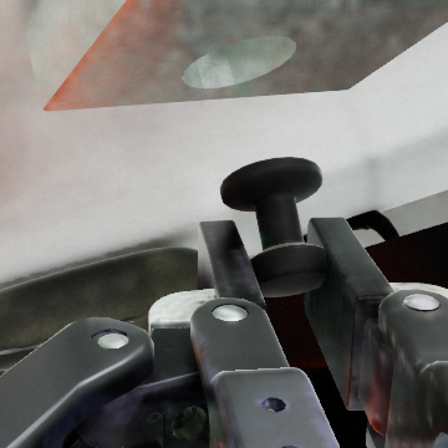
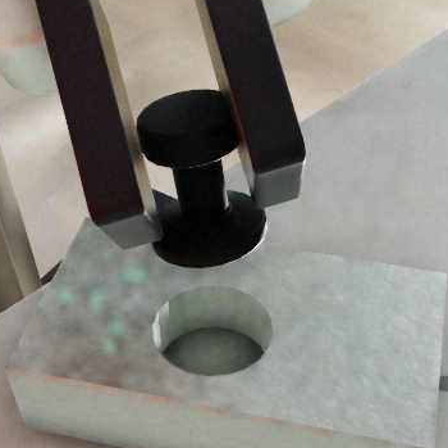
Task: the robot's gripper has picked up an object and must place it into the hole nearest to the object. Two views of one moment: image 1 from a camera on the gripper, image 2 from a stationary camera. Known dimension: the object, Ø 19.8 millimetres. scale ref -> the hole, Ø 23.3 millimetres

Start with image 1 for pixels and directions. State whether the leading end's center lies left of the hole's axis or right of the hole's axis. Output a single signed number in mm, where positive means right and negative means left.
-0.4

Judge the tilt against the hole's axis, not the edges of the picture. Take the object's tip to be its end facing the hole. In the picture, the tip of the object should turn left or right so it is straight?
left

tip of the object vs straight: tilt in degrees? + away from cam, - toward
+11°

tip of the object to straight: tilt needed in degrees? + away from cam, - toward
-11°

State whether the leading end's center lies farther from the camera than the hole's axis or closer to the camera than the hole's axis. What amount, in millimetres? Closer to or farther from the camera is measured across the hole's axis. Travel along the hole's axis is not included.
farther, 0.3 mm

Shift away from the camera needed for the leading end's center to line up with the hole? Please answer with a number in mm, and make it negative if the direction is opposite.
-0.3
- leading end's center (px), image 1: (269, 177)
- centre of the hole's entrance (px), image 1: (239, 63)
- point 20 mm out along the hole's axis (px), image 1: (265, 157)
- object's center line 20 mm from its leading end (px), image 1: (289, 274)
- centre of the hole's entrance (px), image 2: (212, 328)
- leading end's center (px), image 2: (209, 235)
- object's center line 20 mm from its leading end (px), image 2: (189, 123)
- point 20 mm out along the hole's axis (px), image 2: (211, 252)
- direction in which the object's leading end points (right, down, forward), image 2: [0.15, 0.71, 0.69]
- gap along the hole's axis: 24.1 mm
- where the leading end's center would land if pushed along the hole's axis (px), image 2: (211, 330)
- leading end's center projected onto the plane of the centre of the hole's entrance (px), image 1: (237, 64)

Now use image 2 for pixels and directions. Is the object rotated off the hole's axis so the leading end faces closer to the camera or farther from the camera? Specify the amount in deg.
closer, 8°

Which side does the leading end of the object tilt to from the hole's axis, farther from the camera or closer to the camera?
closer

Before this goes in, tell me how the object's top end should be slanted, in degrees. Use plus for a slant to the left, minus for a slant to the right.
-8°
